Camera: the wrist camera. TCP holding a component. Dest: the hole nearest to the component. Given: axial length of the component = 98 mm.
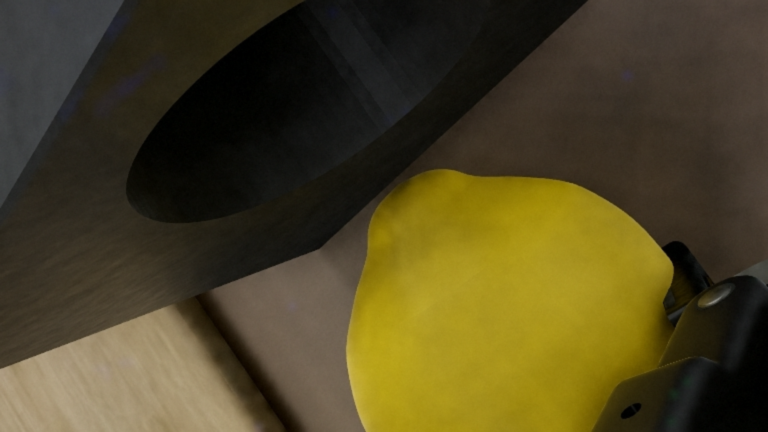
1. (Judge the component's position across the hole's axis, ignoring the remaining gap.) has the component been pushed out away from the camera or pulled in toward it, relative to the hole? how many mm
pushed out away from the camera, 17 mm

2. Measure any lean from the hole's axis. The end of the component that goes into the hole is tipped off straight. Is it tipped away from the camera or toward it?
toward

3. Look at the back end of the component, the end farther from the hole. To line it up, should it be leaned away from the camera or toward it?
Toward it
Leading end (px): (399,183)
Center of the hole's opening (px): (321,108)
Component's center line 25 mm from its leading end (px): (477,296)
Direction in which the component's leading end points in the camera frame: [-0.57, -0.82, -0.06]
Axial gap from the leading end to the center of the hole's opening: 14 mm
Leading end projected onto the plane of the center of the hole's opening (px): (356,122)
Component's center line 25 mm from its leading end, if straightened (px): (479,298)
